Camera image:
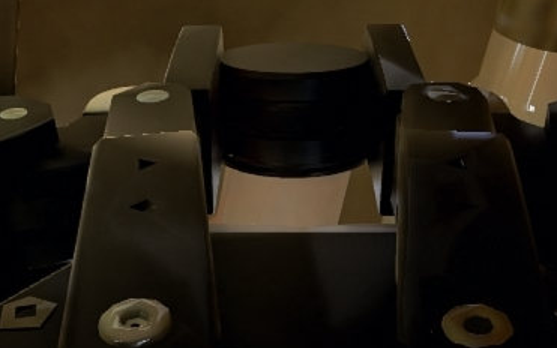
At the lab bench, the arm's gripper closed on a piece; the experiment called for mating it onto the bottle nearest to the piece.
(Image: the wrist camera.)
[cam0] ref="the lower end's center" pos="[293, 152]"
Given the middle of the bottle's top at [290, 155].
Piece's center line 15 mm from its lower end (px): [293, 76]
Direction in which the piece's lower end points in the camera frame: [0.01, 0.96, 0.27]
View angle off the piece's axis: 72 degrees
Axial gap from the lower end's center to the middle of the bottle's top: 4.2 mm
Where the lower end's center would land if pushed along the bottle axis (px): [289, 171]

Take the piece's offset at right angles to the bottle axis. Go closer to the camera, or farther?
Farther.

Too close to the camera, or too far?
Too close.

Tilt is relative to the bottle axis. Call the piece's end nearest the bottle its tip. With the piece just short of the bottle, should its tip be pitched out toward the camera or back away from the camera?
Back away from the camera

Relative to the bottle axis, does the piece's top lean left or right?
Left
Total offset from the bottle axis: 6.8 mm
